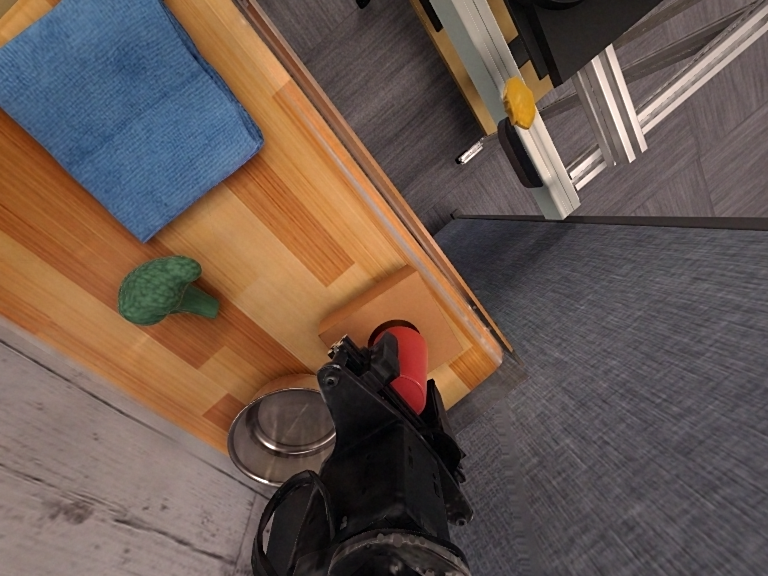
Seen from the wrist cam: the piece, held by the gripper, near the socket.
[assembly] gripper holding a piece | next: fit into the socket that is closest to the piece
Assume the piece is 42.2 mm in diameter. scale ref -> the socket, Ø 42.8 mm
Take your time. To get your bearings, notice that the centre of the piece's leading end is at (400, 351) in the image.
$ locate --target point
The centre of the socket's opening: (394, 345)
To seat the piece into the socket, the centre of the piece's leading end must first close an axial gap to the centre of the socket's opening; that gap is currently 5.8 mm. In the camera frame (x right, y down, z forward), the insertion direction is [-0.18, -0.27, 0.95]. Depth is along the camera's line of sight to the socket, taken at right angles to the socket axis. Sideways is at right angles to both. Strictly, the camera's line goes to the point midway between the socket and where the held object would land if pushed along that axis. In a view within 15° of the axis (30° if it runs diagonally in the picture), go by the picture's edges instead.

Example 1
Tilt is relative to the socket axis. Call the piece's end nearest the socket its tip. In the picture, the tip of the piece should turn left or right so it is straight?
left

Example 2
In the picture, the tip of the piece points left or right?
right

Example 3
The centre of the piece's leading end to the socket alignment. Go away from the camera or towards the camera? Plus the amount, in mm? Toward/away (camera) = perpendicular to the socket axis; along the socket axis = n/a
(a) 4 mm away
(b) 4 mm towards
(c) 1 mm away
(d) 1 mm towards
b

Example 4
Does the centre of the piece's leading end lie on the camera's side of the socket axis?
No
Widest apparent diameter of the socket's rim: 55 px
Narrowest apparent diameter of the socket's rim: 48 px
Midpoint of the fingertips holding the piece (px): (401, 366)
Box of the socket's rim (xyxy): [367, 319, 421, 369]
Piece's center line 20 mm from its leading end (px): (399, 366)
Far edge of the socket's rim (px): (404, 366)
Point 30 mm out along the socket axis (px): (404, 366)
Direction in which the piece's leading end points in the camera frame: [0.09, -0.28, 0.96]
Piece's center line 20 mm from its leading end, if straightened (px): (406, 366)
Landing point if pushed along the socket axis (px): (398, 348)
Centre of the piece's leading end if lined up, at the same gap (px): (396, 348)
